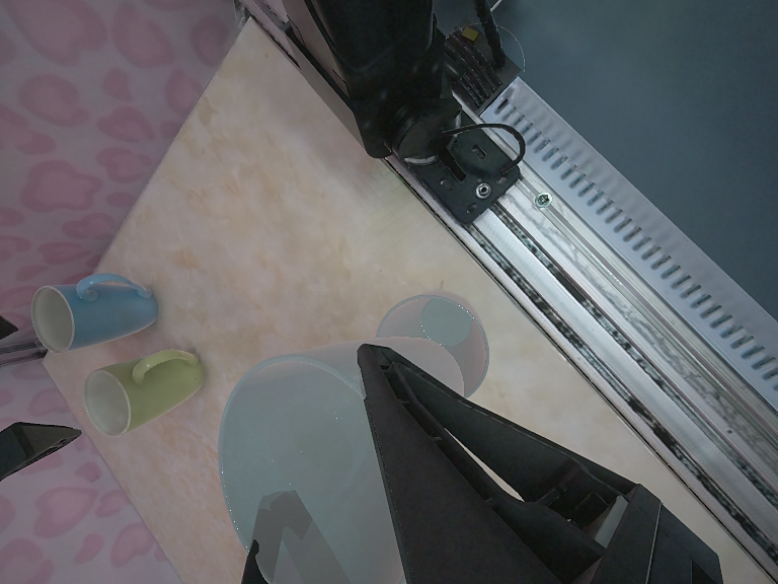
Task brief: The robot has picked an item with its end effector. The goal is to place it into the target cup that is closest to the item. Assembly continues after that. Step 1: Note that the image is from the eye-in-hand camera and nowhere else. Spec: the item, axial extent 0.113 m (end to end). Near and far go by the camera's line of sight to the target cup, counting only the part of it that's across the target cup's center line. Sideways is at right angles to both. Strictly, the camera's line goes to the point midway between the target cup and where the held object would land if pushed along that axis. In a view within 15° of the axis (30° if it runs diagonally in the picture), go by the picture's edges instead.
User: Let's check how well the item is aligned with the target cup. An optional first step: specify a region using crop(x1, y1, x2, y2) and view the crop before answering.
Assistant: crop(180, 134, 630, 584)
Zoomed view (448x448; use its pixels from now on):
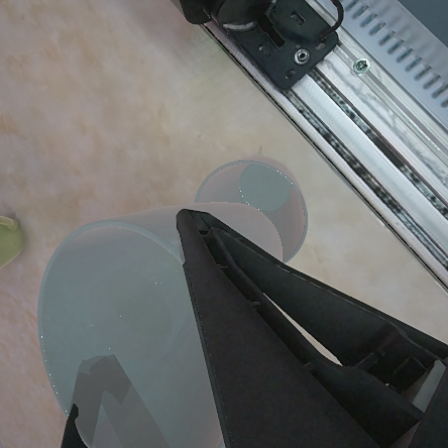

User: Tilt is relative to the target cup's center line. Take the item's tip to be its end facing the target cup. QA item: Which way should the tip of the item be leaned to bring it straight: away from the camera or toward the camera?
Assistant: The tip should be leaned 1.6° toward the camera.

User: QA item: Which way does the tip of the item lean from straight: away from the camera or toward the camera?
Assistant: The tip leans 1.6° away from the camera.

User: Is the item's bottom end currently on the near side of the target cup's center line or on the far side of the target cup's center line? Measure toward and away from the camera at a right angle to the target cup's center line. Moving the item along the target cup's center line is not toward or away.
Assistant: far side

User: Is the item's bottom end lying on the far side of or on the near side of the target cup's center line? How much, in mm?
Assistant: 16 mm to the far side

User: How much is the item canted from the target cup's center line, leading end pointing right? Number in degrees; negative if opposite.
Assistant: 10.0

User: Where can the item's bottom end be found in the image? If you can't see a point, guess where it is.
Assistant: (239,245)

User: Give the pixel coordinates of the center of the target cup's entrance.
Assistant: (247,217)

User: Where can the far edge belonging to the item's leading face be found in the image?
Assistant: (220,280)

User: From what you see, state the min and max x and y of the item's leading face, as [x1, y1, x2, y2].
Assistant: [200, 202, 282, 289]

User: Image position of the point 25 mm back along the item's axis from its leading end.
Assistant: (224,257)

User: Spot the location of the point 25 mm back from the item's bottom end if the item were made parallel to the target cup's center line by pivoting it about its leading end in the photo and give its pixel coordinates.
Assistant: (230,262)

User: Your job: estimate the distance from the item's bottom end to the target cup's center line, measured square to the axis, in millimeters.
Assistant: 17
